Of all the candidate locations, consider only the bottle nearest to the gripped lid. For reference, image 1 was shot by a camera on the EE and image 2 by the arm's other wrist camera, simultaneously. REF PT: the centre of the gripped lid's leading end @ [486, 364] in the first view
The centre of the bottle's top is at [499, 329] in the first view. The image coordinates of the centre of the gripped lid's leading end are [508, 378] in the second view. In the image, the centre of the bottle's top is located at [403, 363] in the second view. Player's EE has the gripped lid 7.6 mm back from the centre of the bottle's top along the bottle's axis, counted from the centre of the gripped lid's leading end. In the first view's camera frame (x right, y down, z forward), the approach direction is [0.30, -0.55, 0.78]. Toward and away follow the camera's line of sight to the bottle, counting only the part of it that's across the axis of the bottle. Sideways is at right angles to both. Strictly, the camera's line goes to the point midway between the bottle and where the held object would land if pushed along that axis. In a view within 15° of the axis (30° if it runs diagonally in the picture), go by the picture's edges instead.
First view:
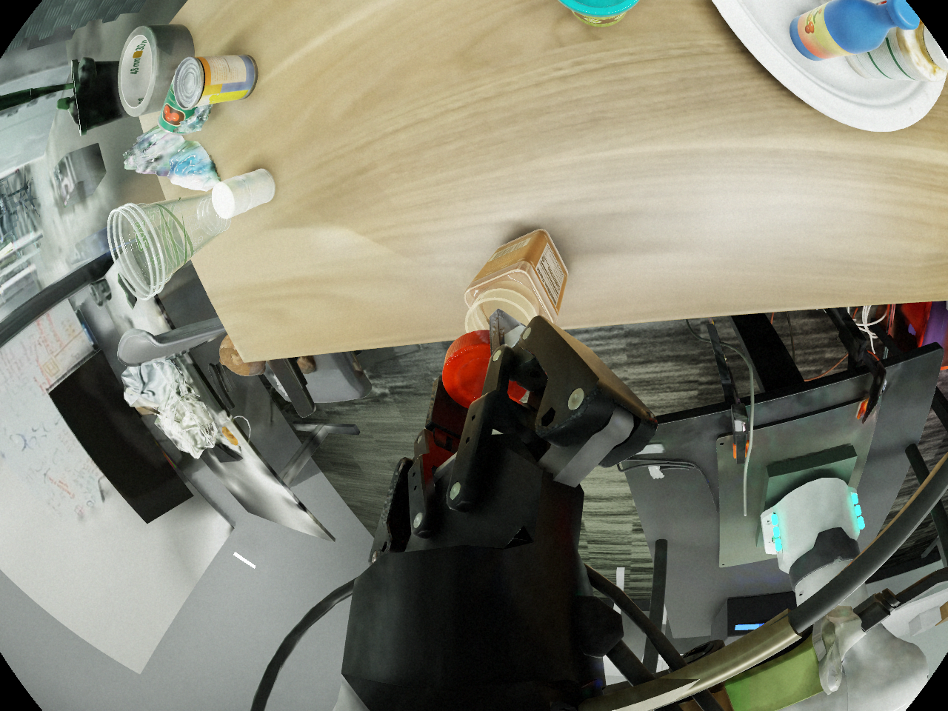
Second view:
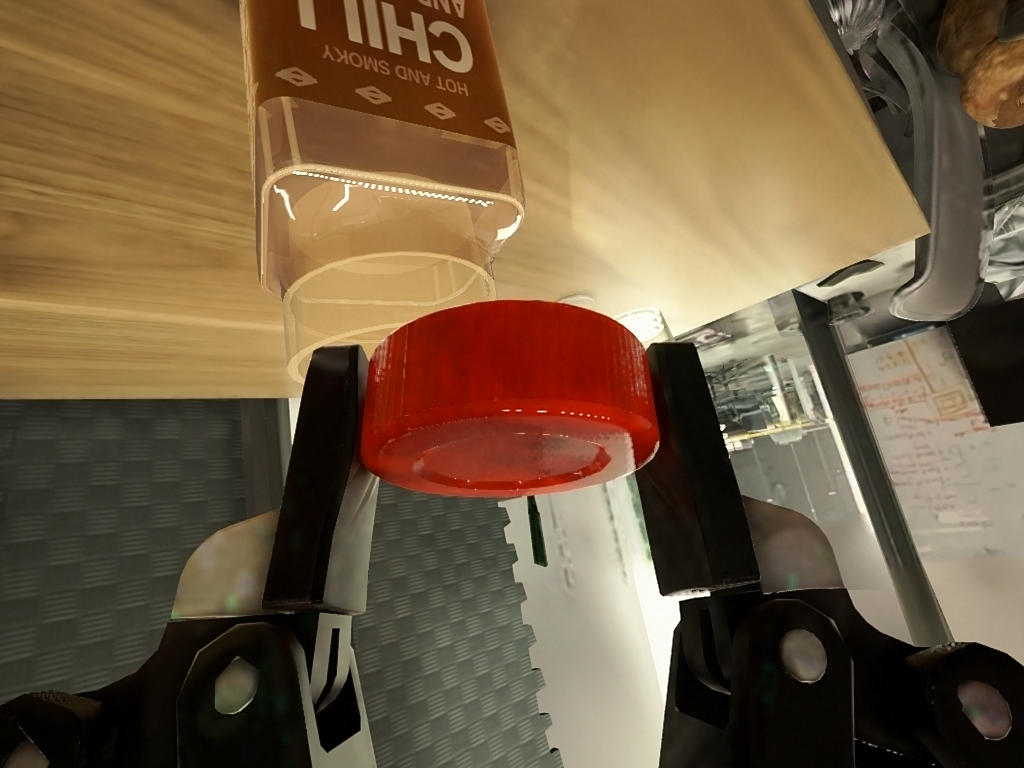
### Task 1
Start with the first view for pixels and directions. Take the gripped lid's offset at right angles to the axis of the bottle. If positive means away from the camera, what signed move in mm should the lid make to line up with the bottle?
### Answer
-18.0 mm

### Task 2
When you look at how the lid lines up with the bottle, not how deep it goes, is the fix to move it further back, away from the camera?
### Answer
No

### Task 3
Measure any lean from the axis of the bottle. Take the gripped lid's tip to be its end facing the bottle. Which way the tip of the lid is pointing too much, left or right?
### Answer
It points too much to the left.

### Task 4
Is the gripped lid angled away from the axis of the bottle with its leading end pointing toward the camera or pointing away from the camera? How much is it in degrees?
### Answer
6° away

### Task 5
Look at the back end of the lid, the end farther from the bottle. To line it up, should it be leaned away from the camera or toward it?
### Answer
Away
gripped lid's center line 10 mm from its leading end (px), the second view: [511, 437]
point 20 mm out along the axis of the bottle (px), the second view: [420, 477]
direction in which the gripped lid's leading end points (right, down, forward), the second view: [-0.05, -0.90, 0.43]
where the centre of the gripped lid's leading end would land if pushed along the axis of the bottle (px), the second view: [499, 334]
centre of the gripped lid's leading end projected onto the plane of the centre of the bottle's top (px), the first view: [490, 356]

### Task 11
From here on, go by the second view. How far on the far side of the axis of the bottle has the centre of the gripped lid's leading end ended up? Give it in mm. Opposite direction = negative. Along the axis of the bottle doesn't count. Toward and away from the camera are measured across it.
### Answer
-7.0

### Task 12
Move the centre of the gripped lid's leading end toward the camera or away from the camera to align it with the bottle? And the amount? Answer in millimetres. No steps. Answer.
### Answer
7.0 mm away
